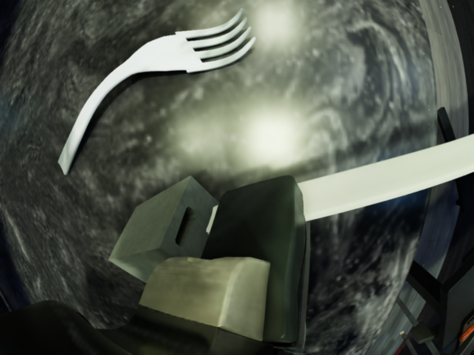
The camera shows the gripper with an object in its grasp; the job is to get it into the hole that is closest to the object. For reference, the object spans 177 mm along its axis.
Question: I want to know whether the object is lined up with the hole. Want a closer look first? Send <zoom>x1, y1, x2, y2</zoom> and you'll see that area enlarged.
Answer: <zoom>140, 65, 430, 355</zoom>
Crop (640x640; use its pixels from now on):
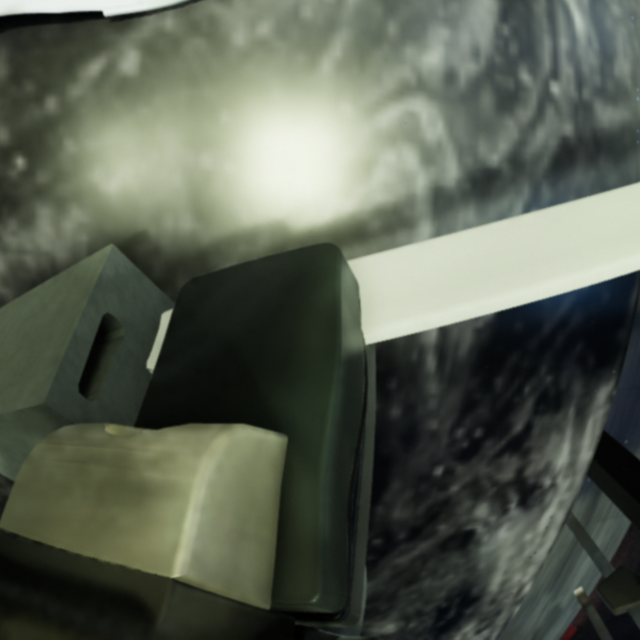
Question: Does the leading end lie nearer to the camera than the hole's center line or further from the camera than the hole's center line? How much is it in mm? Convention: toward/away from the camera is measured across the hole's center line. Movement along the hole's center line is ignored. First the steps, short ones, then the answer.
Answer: Leading end at (160, 344), hole at (103, 357)
Gap along the axis ≈ 5.4 mm
Pushed straight in, it lands at (134, 353)
Its miss has a component of 30.6 px further from the camera
Scale that way ≈ 4.98 px/mm
Offset = 30.6 / 4.98 = 6.1 mm
So: 6.1 mm further
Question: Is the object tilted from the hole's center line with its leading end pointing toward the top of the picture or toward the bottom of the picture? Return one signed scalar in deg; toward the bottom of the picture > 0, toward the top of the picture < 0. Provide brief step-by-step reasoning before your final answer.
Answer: Leading end at (160, 344)
50 mm back along its center line: (545, 256)
If it were straight, that would be at (532, 199)
The difference has a component of 59.4 px toward the bottom of the picture
At about 9.63 px/mm, that's 59.4 / 9.63 = 6.2 mm
Its tail end leans asin(6.2 / 50) = 7° that way, so its leading end points toward the top of the picture
So: -7
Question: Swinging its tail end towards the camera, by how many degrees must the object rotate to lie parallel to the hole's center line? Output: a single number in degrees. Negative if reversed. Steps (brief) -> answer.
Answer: If it were straight, the object would be seen about 50° from end-on
It's seen about 53° from end-on
Its tail end leans 53 - 50 = 3° further from the camera, so its leading end points nearer to the camera
So: 3
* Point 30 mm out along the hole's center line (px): (297, 286)
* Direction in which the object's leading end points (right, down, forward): [-0.85, 0.25, 0.46]
